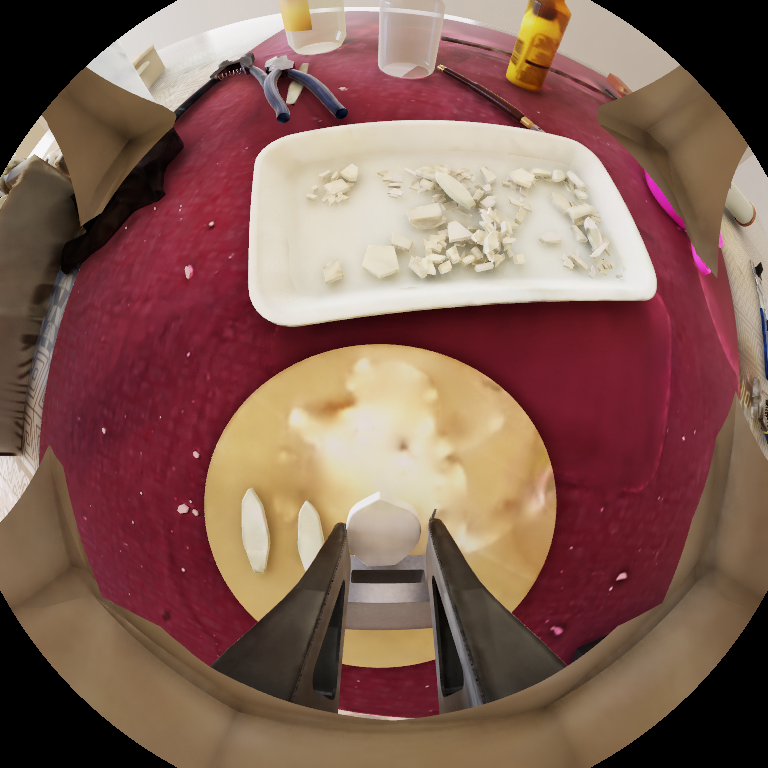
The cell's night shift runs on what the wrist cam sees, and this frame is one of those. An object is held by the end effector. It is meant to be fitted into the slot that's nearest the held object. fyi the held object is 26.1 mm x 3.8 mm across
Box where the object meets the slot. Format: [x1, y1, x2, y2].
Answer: [310, 440, 490, 620]
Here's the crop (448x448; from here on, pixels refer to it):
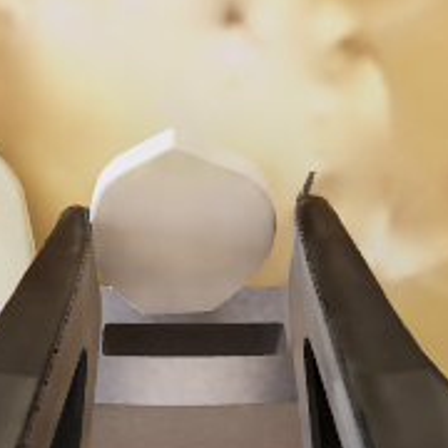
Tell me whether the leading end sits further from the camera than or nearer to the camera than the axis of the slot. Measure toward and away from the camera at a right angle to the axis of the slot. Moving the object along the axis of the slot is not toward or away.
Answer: Further
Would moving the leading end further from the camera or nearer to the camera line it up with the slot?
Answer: Nearer
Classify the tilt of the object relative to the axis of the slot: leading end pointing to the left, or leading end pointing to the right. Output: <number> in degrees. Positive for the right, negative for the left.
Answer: 0
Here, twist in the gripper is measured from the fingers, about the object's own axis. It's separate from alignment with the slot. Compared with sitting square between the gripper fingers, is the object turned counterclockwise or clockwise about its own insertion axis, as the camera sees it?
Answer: Counterclockwise
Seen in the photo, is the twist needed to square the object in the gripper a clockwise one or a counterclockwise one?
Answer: It's a clockwise twist.
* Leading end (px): x=175, y=306
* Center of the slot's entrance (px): x=194, y=339
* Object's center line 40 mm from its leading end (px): x=183, y=143
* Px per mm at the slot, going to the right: 6.4
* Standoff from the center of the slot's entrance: 2.0 mm
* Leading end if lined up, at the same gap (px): x=195, y=334
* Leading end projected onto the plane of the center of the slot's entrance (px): x=175, y=312
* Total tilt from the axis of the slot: 1°
